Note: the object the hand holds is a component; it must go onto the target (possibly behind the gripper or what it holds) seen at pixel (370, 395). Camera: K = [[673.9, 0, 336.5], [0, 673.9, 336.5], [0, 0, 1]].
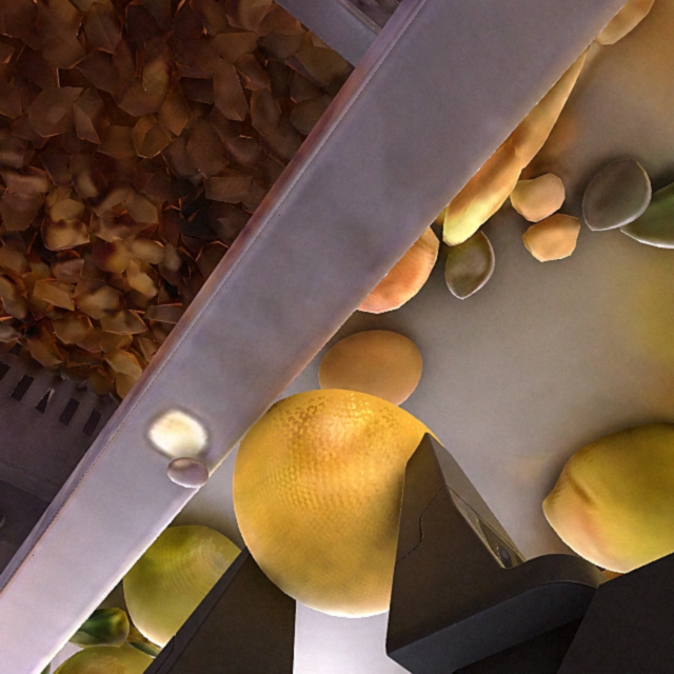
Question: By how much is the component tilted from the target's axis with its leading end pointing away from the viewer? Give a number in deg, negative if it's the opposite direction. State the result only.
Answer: 6
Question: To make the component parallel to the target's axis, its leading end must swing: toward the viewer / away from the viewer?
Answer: toward
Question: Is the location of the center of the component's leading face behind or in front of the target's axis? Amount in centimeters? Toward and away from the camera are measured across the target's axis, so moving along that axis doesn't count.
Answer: behind, 0.4 cm
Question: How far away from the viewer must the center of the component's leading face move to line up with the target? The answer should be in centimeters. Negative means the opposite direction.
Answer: -0.4
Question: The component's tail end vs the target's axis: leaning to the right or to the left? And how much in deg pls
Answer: left, 5°
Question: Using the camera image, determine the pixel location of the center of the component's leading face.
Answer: (343, 489)
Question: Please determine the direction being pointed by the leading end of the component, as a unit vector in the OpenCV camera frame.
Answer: [0.11, -0.46, 0.88]
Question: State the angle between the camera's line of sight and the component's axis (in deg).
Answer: 40°
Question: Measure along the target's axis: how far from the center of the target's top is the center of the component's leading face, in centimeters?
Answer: 3.5 cm
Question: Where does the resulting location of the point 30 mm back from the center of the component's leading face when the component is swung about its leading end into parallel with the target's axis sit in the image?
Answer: (341, 590)
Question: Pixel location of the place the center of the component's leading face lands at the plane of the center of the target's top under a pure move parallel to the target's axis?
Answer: (345, 404)
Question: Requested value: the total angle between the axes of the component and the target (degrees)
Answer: 8°
